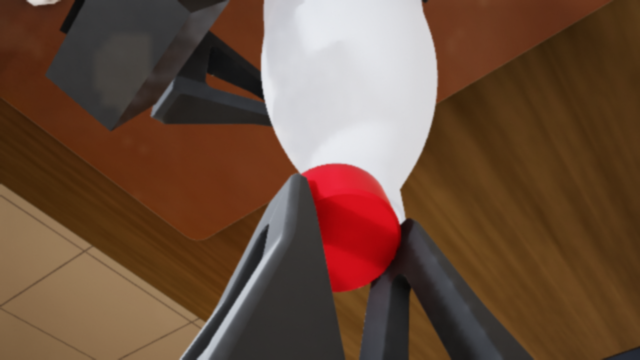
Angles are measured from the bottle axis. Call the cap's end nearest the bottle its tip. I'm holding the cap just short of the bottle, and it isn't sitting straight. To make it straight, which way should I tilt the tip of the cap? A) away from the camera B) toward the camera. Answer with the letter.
B

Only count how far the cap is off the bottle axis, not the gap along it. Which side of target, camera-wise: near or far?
Near.

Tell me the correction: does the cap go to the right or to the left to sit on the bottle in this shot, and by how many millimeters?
To the right, 8.8 millimeters

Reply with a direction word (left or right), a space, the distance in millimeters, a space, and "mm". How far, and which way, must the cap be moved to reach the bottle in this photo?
right 8.8 mm

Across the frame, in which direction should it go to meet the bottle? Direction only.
right

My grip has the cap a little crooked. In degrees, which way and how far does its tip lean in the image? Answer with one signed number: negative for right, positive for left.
8.4°

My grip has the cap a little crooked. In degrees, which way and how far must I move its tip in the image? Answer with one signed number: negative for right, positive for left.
-8.4°

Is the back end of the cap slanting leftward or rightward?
It slants rightward.
